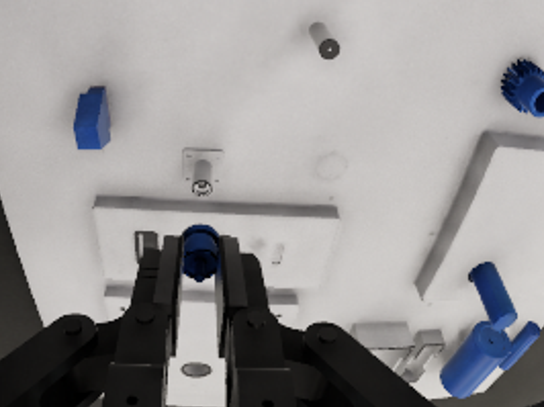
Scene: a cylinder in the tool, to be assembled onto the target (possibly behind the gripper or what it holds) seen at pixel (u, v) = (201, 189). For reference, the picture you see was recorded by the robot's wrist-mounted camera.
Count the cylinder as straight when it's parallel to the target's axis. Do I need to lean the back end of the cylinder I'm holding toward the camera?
No.
